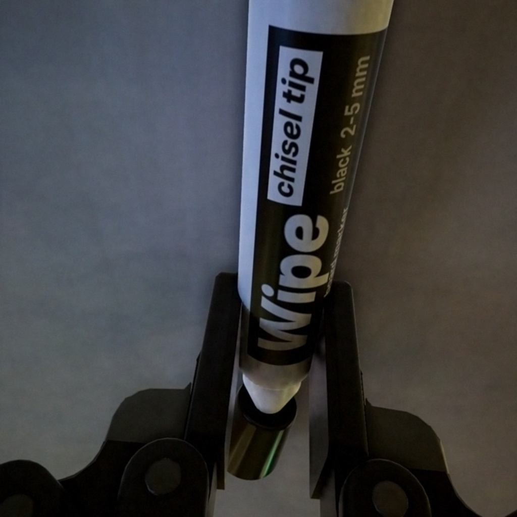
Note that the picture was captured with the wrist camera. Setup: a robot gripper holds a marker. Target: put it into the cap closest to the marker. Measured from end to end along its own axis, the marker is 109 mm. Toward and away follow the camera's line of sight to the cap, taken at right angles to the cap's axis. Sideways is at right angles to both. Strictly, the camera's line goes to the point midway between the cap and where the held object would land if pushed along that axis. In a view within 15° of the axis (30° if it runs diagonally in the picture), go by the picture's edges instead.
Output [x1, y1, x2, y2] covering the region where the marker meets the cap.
[140, 250, 340, 450]
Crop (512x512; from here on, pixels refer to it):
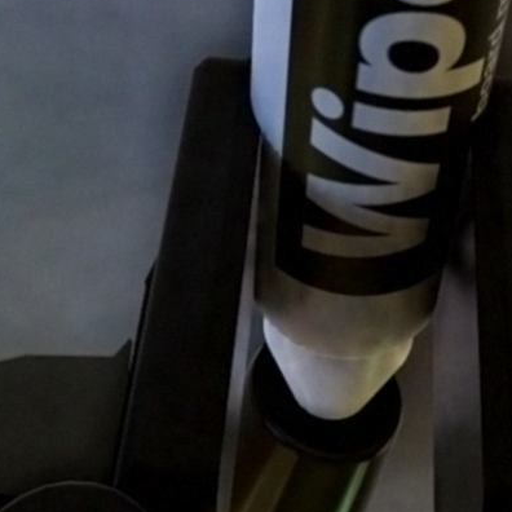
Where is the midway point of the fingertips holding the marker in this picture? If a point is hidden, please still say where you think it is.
[358, 137]
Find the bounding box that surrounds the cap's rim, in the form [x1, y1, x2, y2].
[258, 329, 395, 453]
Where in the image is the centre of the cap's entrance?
[327, 388]
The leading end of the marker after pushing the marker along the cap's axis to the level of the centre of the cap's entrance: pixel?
[326, 394]
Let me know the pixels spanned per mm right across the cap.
9.8
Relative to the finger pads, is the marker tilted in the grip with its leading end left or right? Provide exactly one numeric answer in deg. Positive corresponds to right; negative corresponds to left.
0
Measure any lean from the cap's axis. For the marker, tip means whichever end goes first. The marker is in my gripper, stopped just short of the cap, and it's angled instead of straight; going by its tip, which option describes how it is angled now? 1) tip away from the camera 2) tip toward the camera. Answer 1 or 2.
1
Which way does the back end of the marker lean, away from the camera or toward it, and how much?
Toward the camera, 7 degrees.
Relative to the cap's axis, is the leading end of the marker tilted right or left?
right
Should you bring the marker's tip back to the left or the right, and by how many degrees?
The left, 10°
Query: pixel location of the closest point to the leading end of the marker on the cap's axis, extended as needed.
[332, 378]
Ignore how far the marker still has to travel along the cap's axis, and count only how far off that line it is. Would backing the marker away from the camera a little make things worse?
No
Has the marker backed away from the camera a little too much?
No
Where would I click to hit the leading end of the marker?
[331, 383]
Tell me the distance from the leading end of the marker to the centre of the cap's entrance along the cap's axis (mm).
1.8 mm
